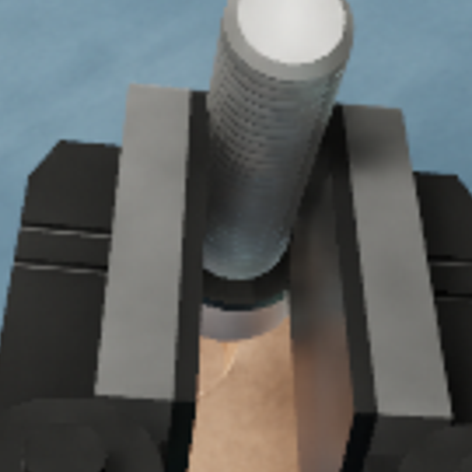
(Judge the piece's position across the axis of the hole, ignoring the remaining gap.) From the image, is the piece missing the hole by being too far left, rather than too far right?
No

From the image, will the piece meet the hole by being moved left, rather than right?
Yes

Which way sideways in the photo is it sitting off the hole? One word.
right

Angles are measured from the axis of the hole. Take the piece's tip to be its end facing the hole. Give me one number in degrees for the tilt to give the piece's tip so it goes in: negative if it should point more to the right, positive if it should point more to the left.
+3°
